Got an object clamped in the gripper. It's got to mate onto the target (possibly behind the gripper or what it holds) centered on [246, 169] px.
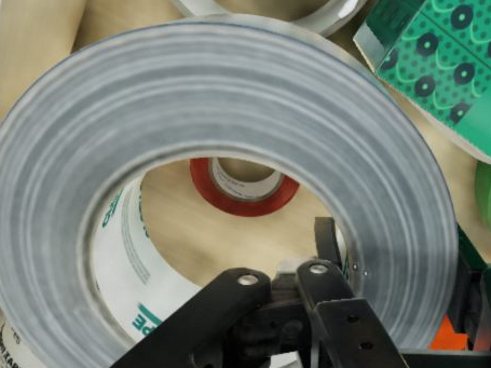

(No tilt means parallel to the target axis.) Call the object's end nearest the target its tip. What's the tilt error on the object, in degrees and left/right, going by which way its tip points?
3° right

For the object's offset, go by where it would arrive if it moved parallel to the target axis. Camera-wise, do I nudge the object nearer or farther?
farther

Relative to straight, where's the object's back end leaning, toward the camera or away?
It's leaning toward the camera.

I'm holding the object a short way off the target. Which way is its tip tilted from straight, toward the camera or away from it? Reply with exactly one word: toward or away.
away
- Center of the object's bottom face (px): (241, 214)
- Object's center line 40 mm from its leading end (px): (226, 266)
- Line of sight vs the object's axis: 25°
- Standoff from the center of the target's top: 49.4 mm
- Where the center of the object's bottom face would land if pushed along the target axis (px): (248, 162)
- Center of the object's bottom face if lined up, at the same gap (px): (238, 223)
